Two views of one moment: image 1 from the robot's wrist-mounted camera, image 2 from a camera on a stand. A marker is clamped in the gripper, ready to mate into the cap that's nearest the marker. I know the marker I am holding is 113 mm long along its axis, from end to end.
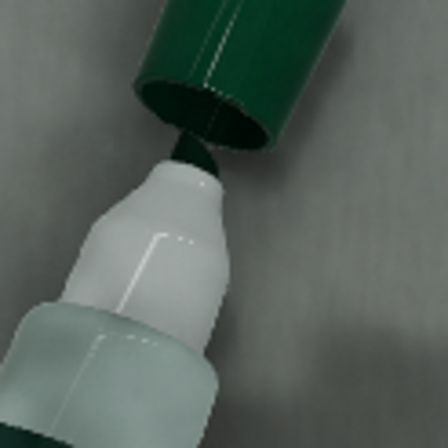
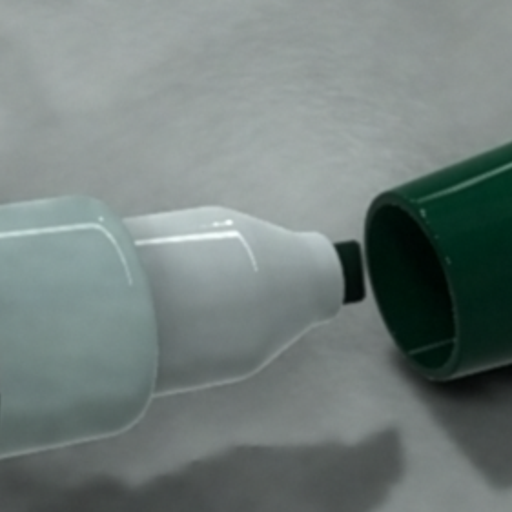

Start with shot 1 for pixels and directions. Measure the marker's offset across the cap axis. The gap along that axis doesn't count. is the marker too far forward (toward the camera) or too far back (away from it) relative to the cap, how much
too far forward, 2.6 mm
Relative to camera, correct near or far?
Far
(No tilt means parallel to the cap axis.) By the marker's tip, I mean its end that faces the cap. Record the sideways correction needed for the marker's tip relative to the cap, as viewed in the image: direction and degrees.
Right, 3°
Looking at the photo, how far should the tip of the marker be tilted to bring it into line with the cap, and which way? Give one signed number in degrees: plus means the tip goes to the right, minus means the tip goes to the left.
3°
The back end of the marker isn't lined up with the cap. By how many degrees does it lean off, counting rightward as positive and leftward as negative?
+3°
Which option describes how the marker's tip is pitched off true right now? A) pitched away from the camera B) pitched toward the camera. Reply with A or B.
A
